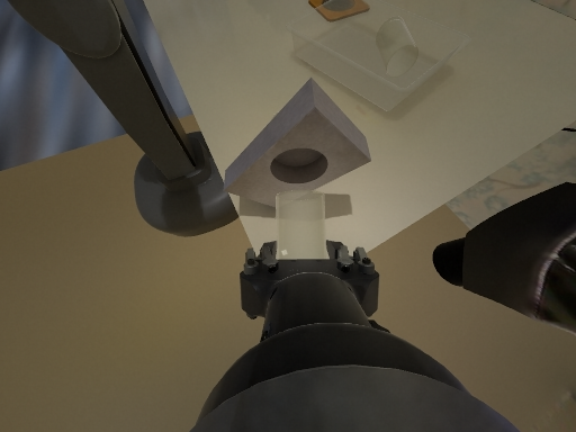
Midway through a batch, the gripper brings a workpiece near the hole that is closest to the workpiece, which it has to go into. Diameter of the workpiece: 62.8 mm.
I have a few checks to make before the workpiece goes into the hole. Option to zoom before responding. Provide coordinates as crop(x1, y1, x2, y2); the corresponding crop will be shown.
crop(180, 90, 380, 290)
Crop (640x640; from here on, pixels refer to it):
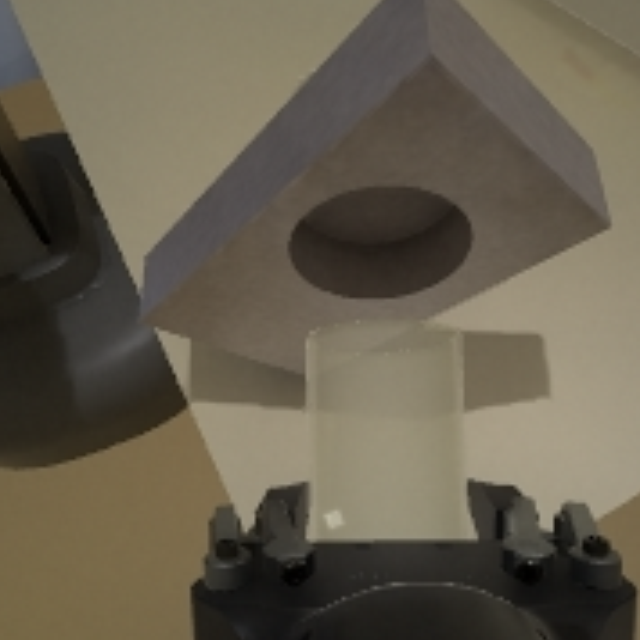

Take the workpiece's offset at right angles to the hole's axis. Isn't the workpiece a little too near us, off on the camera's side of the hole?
No

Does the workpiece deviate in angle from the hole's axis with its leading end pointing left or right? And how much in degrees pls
2 degrees right

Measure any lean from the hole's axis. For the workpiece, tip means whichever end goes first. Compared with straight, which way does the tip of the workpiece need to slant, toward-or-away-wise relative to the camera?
Away from the camera
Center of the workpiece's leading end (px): (382, 338)
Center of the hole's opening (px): (380, 251)
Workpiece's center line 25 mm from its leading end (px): (384, 399)
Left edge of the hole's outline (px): (290, 259)
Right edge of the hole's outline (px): (472, 243)
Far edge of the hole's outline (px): (382, 299)
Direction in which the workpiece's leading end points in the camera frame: [-0.02, -0.99, 0.11]
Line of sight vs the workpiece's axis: 77 degrees
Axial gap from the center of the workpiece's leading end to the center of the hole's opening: 18 mm
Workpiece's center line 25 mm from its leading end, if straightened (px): (386, 395)
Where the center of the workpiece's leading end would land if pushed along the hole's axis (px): (380, 299)
